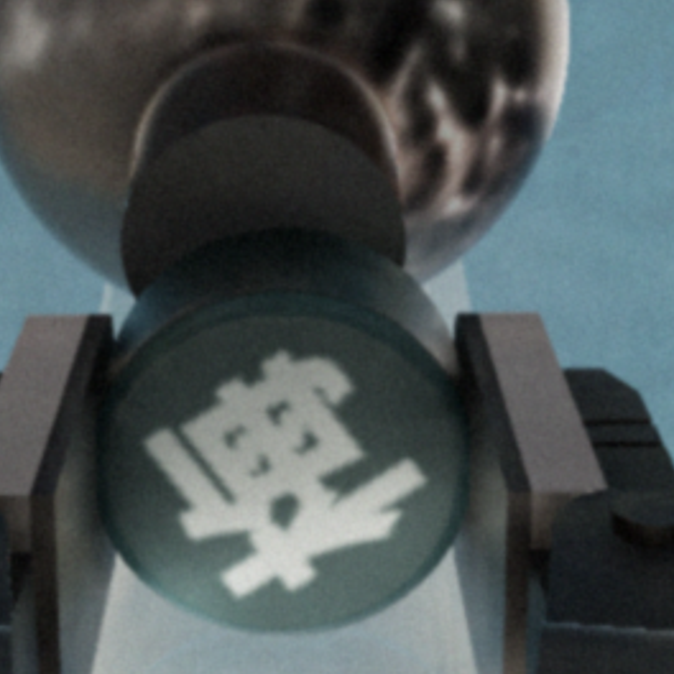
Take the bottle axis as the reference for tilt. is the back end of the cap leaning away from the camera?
no
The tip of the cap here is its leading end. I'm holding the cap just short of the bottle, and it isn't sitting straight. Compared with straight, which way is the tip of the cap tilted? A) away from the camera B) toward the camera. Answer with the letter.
A
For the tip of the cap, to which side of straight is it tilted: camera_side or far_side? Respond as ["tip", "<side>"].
["tip", "far_side"]
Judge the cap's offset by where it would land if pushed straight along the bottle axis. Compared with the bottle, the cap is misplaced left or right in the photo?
Right
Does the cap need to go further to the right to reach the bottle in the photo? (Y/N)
N
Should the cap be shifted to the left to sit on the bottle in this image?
Yes
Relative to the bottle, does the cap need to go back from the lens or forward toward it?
Forward toward the lens, 11.4 mm.
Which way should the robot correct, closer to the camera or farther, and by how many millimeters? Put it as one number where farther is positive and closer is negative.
-11.4 mm
